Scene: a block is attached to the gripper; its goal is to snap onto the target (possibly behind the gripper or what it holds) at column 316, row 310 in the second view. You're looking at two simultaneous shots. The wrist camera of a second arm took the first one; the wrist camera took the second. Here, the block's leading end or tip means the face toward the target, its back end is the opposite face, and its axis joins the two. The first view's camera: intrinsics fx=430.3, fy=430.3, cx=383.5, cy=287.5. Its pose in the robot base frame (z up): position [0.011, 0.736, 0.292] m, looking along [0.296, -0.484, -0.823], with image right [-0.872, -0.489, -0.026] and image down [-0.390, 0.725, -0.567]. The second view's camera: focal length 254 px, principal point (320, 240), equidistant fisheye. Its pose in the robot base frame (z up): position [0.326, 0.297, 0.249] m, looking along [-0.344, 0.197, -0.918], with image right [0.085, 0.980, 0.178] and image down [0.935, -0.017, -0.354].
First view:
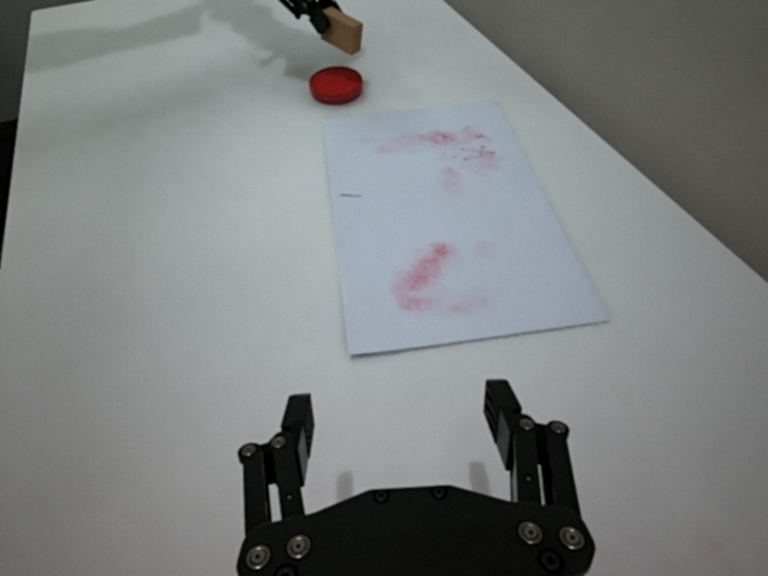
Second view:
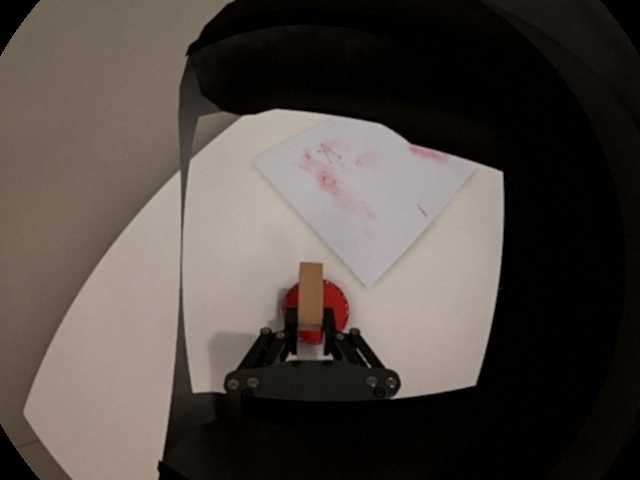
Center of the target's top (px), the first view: (335, 80)
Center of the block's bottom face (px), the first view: (340, 44)
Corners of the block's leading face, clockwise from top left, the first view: (320, 39), (330, 34), (360, 50), (351, 55)
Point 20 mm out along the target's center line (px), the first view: (333, 63)
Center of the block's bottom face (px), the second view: (308, 302)
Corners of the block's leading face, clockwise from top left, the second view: (299, 276), (319, 276), (319, 330), (297, 330)
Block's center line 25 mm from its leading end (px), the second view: (310, 293)
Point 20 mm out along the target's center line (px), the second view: (320, 308)
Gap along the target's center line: 36.5 mm
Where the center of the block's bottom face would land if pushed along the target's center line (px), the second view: (303, 307)
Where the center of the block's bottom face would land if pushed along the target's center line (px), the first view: (344, 76)

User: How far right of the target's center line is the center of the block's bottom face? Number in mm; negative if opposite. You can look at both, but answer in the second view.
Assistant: -12.4

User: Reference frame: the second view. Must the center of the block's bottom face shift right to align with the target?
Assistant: Yes

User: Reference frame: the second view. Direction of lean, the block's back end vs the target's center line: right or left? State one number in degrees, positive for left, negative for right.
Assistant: +5

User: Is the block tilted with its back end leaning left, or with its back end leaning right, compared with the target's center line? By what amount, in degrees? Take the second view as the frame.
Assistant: Left, 5°

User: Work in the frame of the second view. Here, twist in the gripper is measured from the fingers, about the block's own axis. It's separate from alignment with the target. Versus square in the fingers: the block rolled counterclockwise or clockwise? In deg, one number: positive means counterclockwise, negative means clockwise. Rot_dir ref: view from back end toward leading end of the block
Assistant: -1

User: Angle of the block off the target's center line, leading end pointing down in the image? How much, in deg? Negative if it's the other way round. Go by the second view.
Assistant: +8

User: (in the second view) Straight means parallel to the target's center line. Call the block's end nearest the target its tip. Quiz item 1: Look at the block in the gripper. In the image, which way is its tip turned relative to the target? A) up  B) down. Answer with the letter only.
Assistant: B
